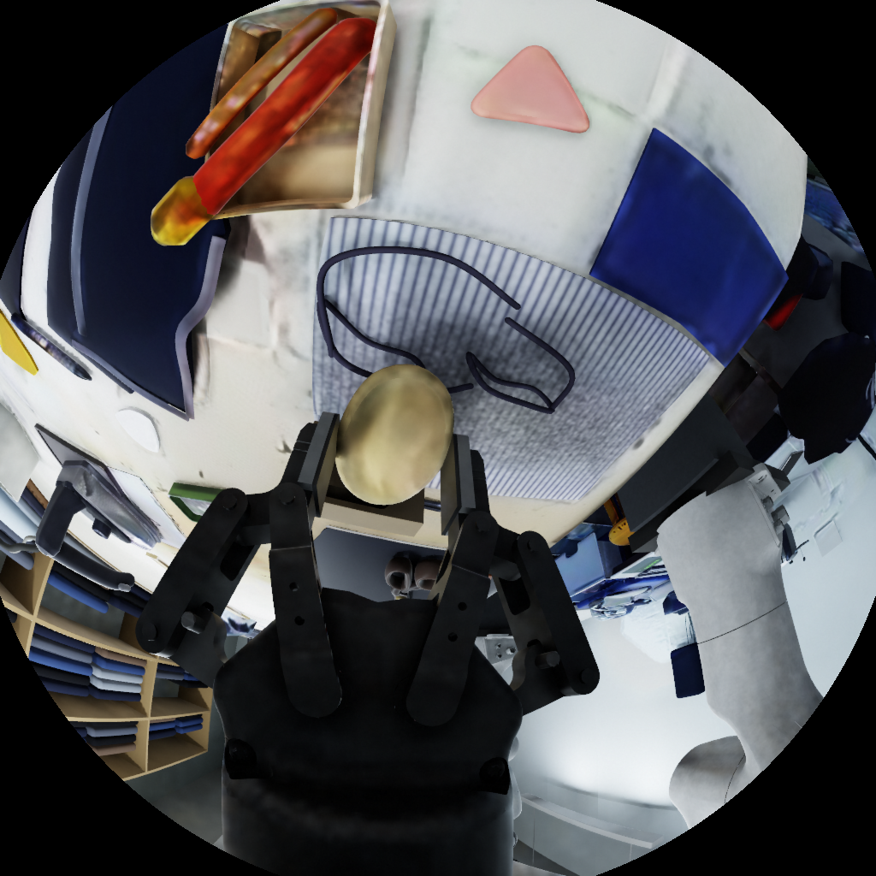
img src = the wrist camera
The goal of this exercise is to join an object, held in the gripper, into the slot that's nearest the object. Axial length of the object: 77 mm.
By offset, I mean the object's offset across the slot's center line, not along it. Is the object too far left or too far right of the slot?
right
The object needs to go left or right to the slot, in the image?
Left
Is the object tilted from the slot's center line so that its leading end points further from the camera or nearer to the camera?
Nearer
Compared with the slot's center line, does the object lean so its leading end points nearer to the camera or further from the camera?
Nearer
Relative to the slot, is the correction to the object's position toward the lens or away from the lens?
Away from the lens
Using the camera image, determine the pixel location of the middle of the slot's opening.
[353, 496]
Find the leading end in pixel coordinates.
[372, 501]
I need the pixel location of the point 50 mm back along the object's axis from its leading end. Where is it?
[398, 425]
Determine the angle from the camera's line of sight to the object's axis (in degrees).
40°
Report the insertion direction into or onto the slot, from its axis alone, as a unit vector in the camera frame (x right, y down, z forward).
[-0.35, 0.64, 0.68]
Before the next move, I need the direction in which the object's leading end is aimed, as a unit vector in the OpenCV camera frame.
[-0.34, 0.74, 0.58]
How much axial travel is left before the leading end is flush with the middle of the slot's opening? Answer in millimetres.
10 mm
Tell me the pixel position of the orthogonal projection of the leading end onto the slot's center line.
[356, 486]
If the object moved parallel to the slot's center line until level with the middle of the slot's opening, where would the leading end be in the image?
[368, 511]
